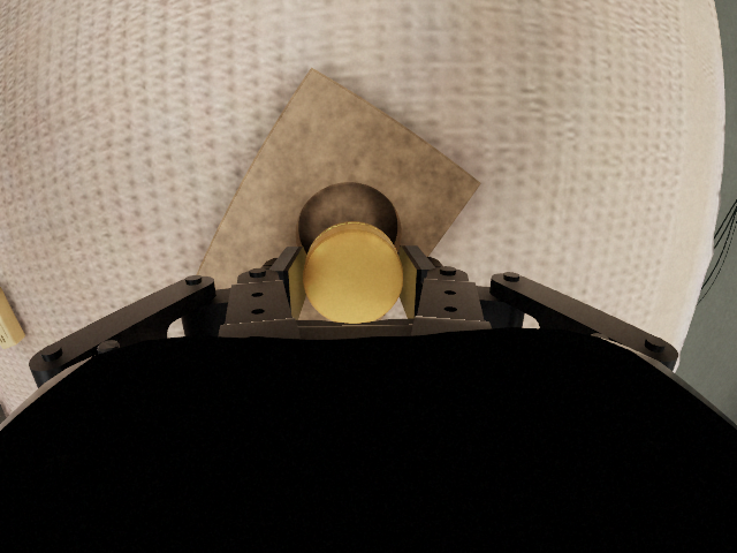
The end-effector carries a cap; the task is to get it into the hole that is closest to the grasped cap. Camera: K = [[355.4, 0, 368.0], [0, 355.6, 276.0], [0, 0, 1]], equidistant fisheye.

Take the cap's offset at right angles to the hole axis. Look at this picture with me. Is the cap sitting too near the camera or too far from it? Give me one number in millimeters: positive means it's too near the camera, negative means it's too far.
-13.2 mm
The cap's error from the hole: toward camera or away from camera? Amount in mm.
Away from camera, 13.2 mm.
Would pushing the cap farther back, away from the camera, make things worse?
Yes
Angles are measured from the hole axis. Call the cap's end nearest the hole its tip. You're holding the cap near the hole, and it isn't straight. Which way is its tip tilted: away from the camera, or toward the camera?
away
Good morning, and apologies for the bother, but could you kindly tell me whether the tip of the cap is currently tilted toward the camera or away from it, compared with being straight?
Away
